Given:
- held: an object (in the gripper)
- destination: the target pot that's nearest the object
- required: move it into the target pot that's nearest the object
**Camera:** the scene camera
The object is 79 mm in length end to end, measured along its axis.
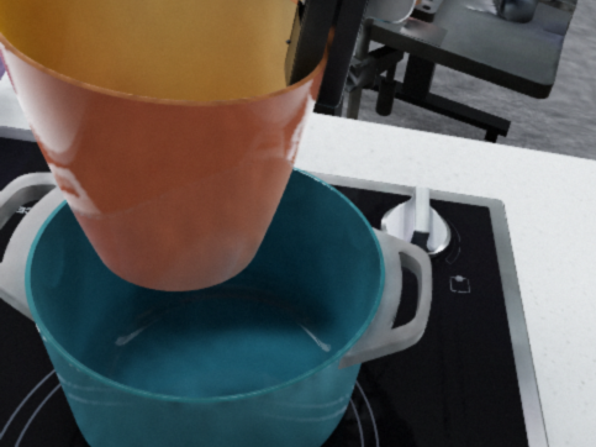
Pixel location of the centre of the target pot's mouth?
(221, 255)
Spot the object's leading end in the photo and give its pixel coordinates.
(181, 237)
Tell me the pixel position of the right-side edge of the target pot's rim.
(378, 249)
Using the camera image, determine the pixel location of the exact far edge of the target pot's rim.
(214, 154)
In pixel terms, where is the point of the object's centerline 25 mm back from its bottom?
(178, 180)
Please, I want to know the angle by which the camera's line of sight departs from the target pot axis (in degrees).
43
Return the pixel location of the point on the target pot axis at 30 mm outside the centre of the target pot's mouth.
(221, 191)
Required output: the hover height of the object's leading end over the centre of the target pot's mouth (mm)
4.3
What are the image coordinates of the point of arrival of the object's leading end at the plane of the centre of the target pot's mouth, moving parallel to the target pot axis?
(181, 246)
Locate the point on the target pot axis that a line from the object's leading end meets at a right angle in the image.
(221, 247)
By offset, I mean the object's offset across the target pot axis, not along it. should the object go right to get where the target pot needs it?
yes
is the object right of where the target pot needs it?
no
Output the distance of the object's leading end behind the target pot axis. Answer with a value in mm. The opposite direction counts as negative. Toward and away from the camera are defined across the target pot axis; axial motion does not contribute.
5.0
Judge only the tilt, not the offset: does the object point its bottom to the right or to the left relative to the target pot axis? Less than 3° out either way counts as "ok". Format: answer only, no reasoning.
ok
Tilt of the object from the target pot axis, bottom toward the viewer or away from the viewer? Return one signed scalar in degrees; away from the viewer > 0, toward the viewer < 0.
-2
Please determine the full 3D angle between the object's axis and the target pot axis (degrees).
2
